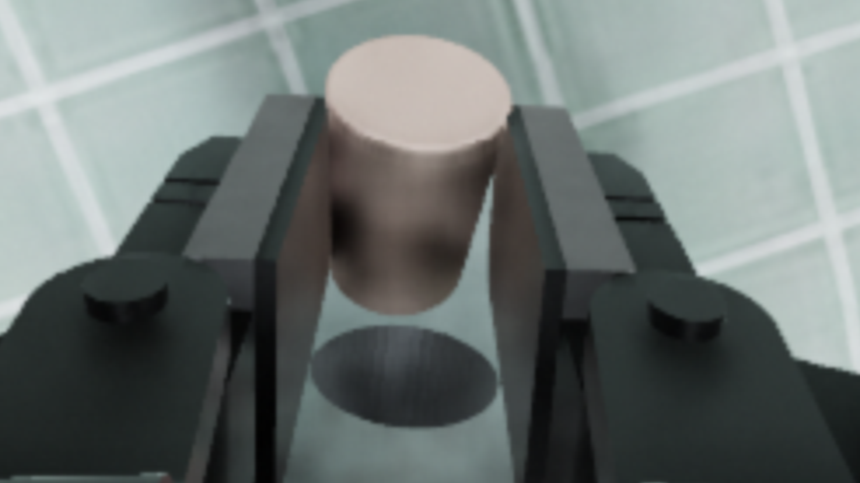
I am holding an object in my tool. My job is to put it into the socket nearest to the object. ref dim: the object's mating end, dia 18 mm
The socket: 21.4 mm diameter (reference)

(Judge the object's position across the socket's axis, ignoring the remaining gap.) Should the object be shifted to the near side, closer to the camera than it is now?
Yes
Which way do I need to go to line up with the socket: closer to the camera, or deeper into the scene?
Closer to the camera.
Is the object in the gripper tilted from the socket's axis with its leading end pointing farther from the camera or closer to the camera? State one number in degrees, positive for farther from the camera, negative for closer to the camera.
24
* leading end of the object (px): (395, 264)
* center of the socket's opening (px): (405, 371)
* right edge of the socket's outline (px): (498, 382)
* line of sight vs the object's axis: 42°
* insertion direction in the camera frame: [-0.13, 0.97, 0.20]
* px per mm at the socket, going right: 8.8
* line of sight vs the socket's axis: 60°
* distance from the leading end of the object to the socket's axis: 7.4 mm
